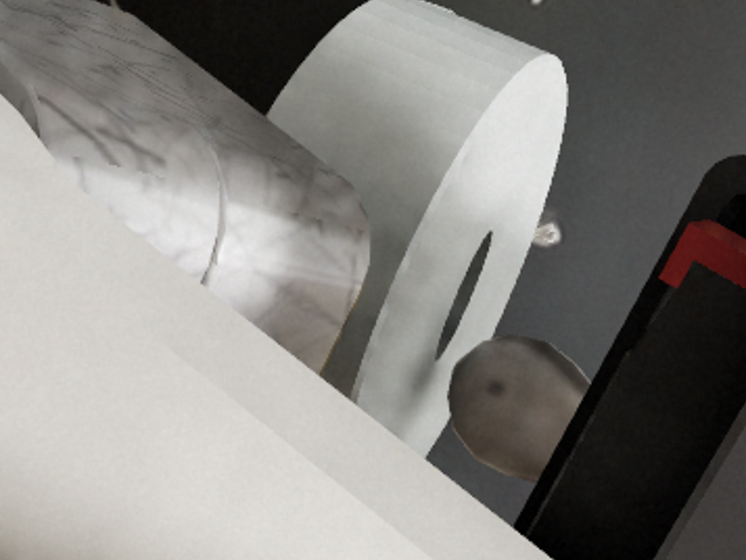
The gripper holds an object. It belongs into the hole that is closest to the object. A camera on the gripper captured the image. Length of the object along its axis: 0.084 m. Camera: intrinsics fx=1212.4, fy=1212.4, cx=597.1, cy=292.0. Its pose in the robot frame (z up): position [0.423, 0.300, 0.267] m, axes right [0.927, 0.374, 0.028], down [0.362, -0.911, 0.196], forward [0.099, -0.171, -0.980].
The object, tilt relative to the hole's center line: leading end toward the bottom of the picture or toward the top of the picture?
Up

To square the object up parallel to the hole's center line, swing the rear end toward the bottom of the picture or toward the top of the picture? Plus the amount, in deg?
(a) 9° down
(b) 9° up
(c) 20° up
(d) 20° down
b
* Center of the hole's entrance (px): (464, 295)

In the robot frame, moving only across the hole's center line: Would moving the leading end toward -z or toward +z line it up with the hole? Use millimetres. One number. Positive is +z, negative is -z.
-3
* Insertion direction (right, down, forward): [-0.91, -0.39, 0.10]

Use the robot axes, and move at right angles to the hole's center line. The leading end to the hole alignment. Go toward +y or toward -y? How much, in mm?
8 mm +y

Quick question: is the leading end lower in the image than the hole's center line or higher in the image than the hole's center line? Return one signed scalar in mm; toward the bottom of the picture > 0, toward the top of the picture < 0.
9

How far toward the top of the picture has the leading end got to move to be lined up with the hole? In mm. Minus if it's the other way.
9
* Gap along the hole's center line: 3 mm
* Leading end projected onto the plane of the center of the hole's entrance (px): (435, 355)
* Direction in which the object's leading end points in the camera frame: [-0.80, -0.50, 0.32]
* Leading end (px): (458, 365)

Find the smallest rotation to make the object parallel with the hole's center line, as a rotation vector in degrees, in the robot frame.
[-1, 14, 6]

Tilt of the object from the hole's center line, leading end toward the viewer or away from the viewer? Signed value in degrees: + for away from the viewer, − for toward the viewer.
12

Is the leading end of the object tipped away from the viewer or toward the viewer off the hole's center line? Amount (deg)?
12° away

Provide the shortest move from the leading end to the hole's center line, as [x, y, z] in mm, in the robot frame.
[0.6, 8.2, -2.9]

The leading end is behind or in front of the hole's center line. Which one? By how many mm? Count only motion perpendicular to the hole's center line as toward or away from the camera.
1 mm in front
